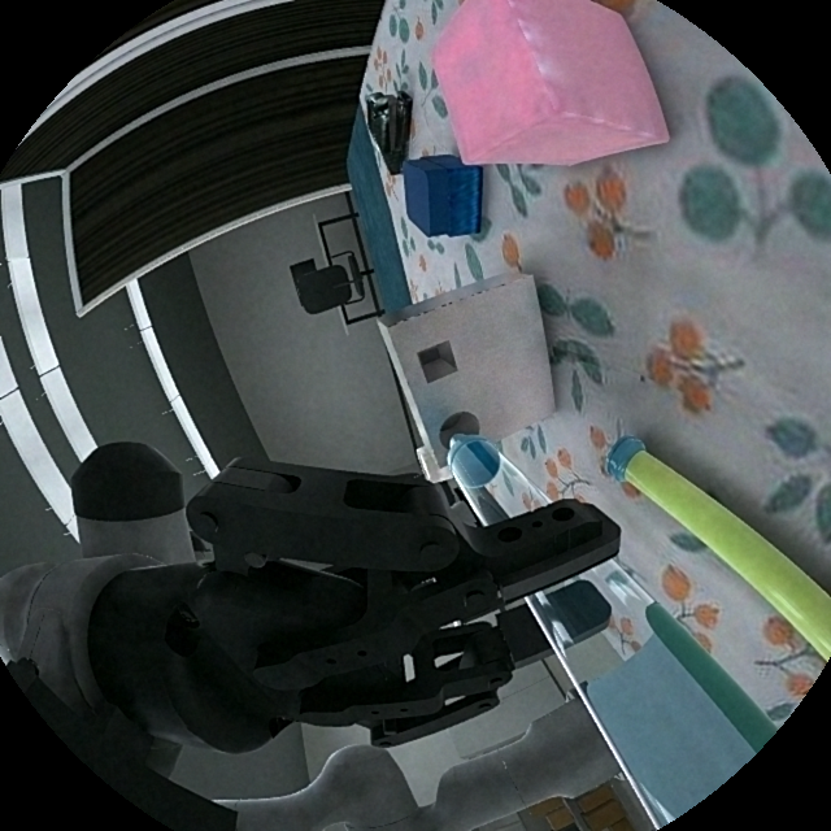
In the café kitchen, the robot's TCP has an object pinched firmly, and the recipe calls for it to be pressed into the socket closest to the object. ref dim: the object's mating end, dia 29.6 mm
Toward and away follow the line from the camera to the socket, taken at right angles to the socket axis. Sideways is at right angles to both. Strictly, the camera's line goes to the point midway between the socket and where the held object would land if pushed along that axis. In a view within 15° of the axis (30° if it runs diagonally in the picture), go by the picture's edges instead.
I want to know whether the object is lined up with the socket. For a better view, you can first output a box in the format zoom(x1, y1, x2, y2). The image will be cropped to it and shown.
zoom(400, 350, 600, 550)
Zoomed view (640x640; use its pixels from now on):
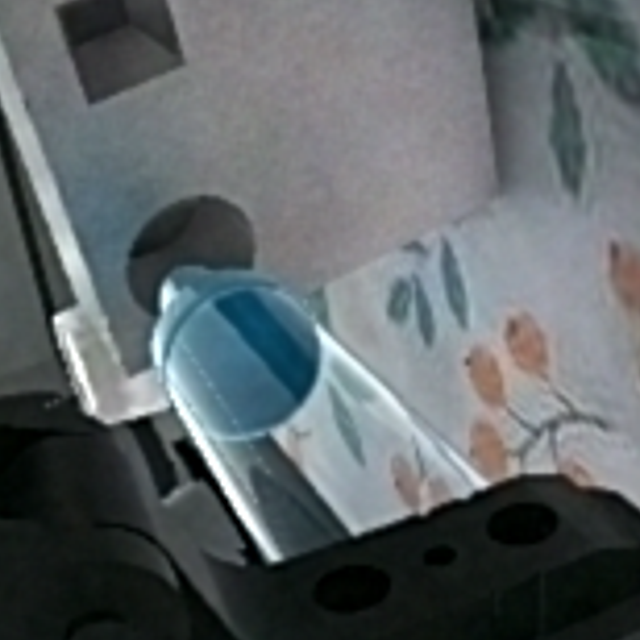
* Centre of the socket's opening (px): (192, 260)
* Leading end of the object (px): (186, 291)
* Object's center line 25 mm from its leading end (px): (216, 328)
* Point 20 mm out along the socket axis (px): (229, 303)
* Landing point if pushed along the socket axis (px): (183, 288)
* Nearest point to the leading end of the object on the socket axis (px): (195, 264)

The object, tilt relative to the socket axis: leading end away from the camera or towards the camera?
Away

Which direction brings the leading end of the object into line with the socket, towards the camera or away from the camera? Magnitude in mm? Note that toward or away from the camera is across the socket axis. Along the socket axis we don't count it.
4.3 mm towards

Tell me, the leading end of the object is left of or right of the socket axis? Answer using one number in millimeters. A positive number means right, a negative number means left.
-5.5
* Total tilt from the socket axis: 15°
